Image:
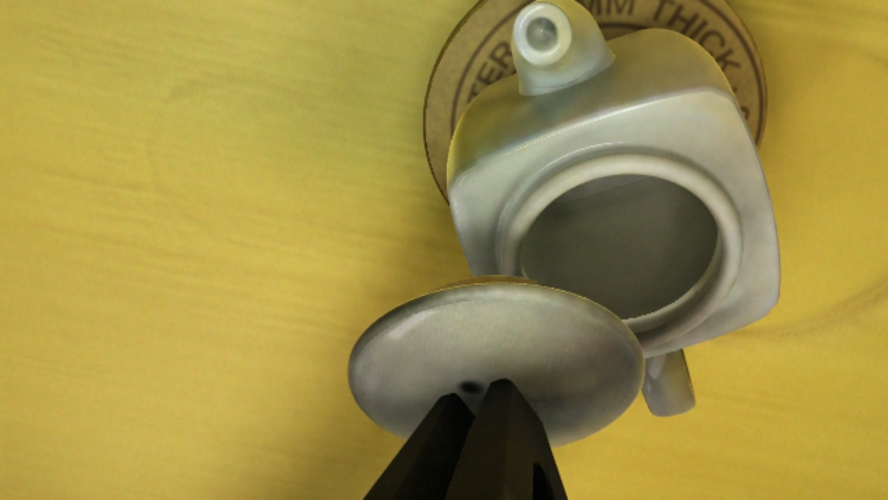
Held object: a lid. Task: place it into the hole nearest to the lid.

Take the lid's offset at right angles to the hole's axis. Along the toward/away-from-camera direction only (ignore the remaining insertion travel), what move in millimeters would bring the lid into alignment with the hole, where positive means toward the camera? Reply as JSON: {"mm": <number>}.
{"mm": 6.3}
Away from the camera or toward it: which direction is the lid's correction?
Toward the camera.
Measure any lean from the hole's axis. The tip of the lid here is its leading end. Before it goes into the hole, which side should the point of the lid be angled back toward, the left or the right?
It should be angled back toward the right.
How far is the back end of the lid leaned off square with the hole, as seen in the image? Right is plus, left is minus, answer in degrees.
2°
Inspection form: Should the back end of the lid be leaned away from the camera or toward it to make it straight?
The back end should be leaned 14° toward the camera.
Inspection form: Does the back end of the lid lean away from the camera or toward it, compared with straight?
The back end leans 14° away from the camera.
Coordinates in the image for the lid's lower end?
[492, 333]
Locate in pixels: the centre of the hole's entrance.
[621, 265]
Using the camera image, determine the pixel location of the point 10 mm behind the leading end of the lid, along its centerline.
[494, 376]
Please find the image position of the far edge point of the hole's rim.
[621, 342]
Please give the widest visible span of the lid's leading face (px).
185 px
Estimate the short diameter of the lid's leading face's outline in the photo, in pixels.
109 px
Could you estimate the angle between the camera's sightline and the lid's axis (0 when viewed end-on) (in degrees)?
54°
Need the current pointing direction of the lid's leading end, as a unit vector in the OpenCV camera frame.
[0.01, -0.73, 0.68]
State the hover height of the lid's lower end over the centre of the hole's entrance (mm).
11.7 mm
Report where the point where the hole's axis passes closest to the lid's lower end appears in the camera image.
[628, 300]
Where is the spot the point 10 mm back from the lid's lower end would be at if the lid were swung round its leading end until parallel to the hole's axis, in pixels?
[490, 367]
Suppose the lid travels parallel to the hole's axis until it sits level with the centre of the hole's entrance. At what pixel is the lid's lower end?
[494, 297]
